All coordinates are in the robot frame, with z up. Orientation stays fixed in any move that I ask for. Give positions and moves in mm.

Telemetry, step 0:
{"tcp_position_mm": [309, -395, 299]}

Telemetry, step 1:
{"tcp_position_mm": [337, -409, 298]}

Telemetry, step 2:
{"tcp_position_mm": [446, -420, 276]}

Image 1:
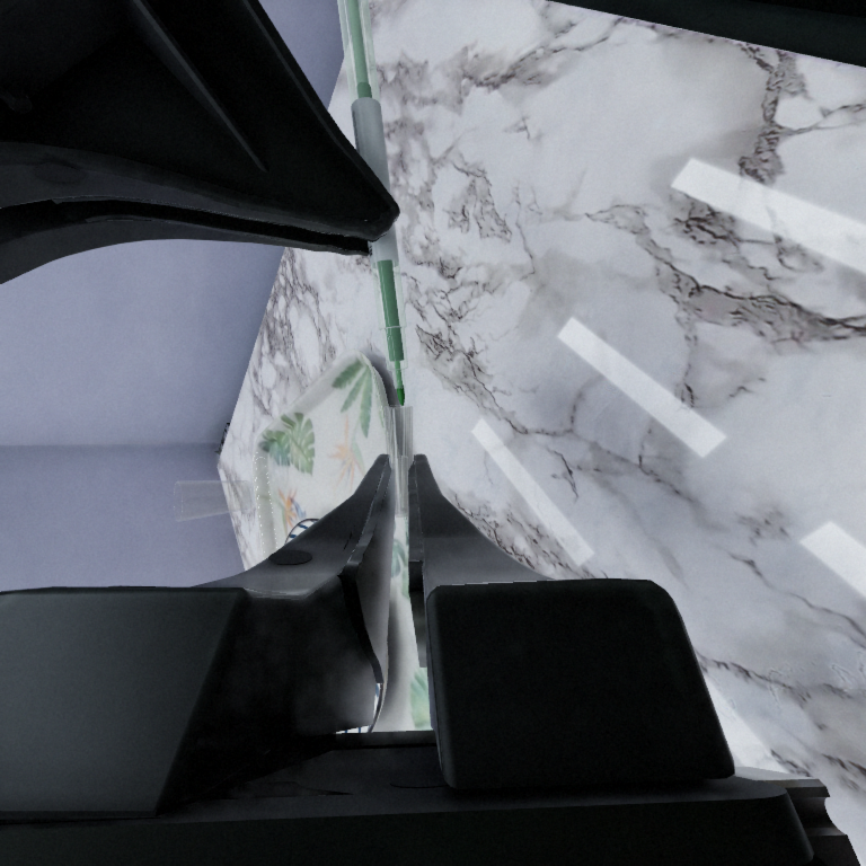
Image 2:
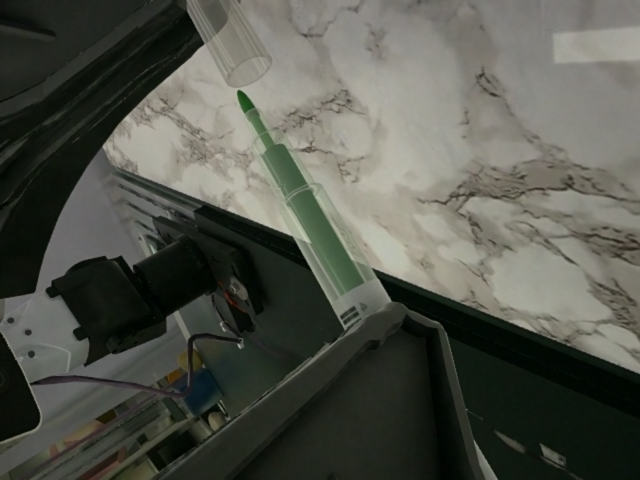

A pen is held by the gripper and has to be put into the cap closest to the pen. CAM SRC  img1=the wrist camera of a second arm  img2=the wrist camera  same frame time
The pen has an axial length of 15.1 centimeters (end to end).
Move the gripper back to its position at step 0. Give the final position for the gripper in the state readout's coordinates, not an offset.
[309, -395, 299]
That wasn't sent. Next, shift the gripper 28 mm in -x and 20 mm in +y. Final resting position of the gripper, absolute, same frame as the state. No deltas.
[418, -400, 276]
